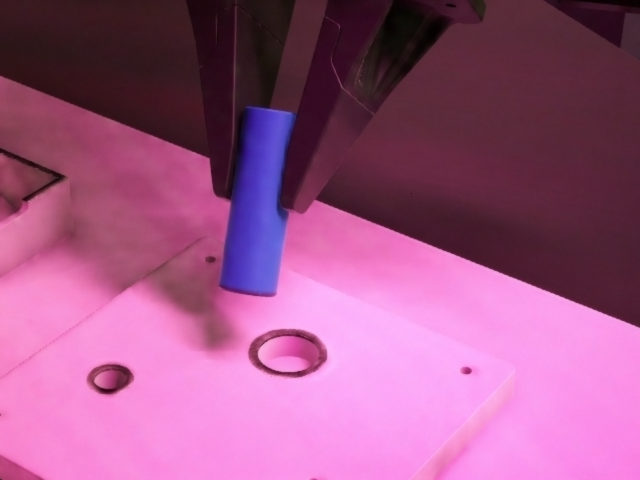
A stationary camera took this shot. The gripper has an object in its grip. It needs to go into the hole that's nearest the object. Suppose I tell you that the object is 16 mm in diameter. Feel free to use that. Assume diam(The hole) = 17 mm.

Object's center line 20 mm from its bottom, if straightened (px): [246, 230]
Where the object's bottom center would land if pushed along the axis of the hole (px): [248, 352]

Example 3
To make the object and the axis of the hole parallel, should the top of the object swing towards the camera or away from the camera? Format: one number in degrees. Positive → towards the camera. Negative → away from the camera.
30.2

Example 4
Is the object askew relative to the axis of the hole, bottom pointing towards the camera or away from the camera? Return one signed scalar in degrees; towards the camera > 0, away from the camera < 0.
30.2
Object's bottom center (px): [247, 292]
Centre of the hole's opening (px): [288, 352]

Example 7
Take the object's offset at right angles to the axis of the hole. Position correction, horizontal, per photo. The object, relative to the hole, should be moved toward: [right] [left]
Right

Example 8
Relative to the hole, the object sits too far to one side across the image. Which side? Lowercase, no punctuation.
left
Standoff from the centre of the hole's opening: 20.8 mm

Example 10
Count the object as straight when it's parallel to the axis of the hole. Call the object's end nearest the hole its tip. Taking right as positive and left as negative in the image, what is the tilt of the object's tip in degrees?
-8.7°
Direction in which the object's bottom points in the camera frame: [-0.15, 0.99, 0.06]
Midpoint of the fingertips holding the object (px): [263, 206]
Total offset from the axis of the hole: 11.2 mm
